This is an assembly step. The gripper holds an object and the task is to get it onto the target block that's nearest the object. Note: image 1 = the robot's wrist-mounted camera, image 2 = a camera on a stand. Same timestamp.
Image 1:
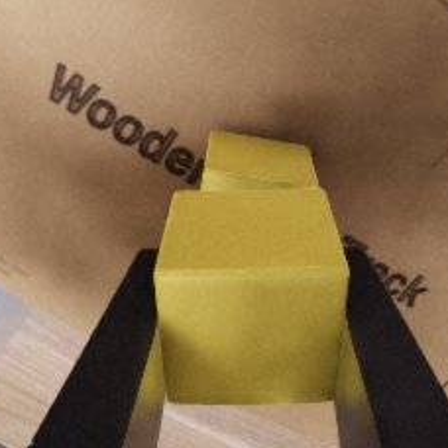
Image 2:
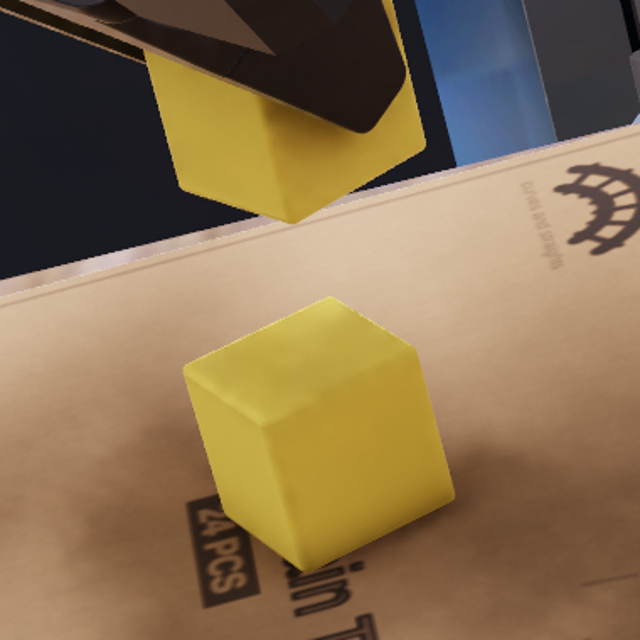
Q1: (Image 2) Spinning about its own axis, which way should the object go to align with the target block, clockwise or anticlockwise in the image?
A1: It should go clockwise.

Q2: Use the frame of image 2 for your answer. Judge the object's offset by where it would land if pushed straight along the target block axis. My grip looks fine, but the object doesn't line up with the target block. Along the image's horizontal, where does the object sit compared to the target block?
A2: To the right of it.

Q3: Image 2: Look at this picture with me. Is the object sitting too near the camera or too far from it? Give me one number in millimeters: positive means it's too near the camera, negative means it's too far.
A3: -6 mm
